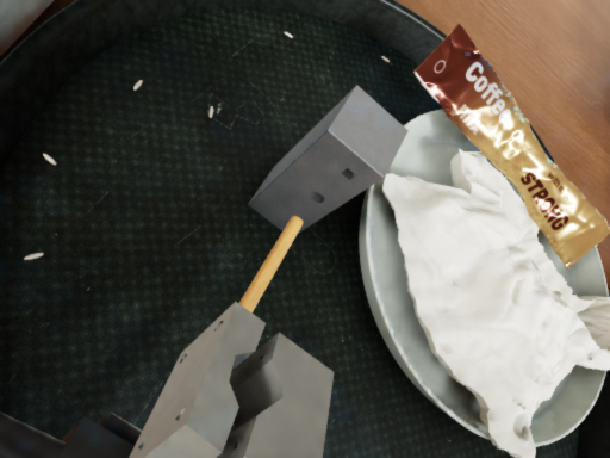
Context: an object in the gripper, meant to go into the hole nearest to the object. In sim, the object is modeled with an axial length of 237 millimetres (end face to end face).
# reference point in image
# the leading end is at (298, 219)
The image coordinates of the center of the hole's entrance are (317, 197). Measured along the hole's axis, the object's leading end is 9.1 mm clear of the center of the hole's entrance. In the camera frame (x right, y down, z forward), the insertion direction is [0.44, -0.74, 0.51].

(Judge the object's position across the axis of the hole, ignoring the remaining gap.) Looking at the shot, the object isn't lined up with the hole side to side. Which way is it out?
Left
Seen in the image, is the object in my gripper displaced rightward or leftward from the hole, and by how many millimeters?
Leftward, 2 mm
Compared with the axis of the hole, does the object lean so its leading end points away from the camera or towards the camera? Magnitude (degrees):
0°
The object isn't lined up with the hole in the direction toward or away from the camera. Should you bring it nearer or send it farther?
Nearer
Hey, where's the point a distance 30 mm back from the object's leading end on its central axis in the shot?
(263, 277)
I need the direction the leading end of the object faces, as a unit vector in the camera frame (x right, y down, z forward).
[0.43, -0.74, 0.52]
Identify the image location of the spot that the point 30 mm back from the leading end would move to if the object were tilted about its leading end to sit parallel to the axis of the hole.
(262, 277)
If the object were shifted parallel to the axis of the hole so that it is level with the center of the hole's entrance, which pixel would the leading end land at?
(307, 203)
